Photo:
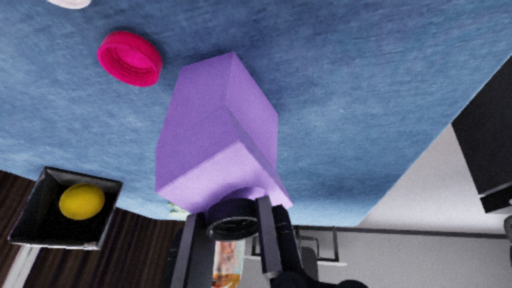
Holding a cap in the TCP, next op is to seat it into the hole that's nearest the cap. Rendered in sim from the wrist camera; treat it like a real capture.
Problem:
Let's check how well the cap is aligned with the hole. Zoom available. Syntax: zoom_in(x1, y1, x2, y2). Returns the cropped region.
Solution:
zoom_in(120, 110, 280, 270)
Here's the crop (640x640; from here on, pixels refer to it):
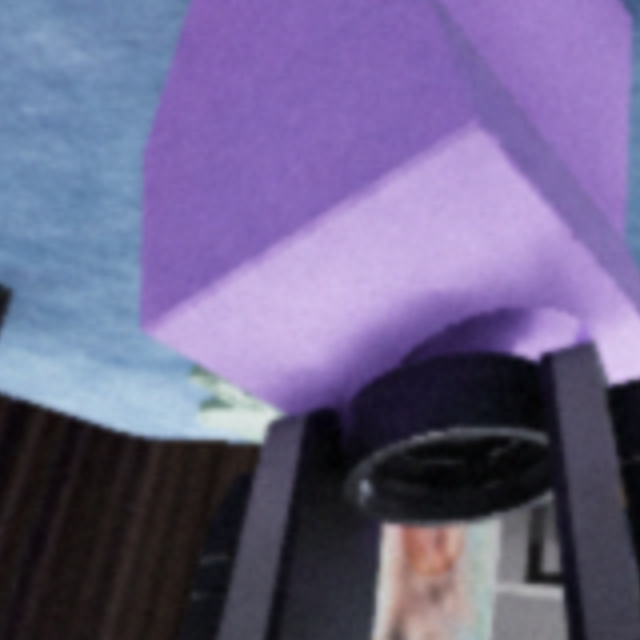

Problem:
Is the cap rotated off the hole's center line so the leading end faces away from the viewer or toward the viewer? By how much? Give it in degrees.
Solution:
Toward, 5 degrees

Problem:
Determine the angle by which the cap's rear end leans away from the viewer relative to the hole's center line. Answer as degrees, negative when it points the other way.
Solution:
5

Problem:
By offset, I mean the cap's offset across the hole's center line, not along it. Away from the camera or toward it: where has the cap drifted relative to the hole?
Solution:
Toward it

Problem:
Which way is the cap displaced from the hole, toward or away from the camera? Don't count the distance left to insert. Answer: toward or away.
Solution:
toward

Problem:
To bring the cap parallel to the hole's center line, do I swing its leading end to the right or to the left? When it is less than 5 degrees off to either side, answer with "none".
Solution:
Left

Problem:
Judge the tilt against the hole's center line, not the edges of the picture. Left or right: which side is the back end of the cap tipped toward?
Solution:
Left
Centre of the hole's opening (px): [492, 380]
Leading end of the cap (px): [456, 403]
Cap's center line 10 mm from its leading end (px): [463, 479]
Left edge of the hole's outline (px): [385, 417]
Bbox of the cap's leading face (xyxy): [342, 345, 566, 452]
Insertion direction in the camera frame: [-0.30, -0.63, 0.72]
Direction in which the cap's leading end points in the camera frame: [-0.14, -0.73, 0.67]
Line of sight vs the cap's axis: 63 degrees
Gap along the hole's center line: 3.3 mm
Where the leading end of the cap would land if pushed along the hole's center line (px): [450, 382]
